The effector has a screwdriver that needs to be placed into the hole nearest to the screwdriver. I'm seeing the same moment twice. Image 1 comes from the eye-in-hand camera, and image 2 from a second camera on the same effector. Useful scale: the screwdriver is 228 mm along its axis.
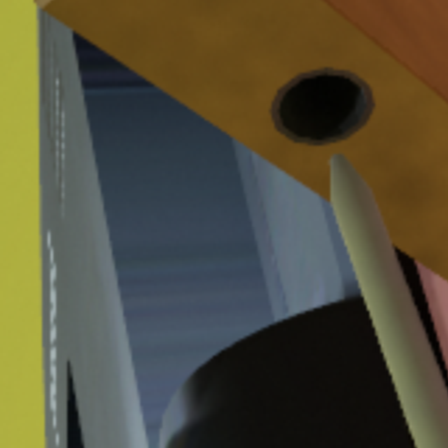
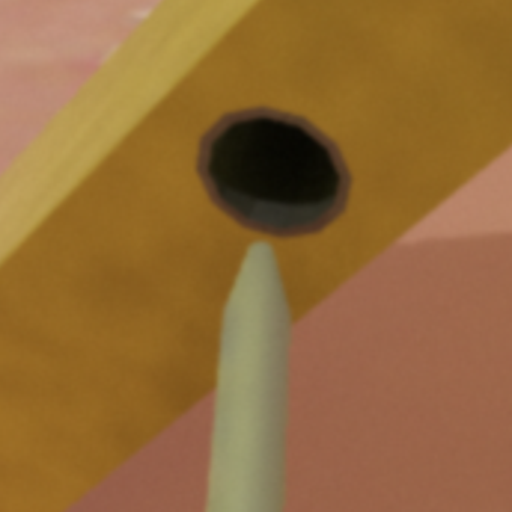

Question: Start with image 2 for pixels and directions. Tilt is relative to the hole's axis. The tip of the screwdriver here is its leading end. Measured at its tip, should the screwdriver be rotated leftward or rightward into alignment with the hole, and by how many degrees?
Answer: Rightward, 11°
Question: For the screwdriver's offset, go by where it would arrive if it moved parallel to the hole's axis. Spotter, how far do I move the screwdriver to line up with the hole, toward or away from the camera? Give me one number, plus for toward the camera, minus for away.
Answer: -1.2 mm
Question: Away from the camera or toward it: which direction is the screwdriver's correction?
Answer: Away from the camera.
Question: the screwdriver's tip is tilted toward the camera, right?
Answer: no
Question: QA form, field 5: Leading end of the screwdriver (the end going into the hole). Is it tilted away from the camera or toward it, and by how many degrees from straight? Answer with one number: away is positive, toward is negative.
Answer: 7°
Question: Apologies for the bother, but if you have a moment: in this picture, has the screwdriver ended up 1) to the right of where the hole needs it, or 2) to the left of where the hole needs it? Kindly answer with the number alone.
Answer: 1
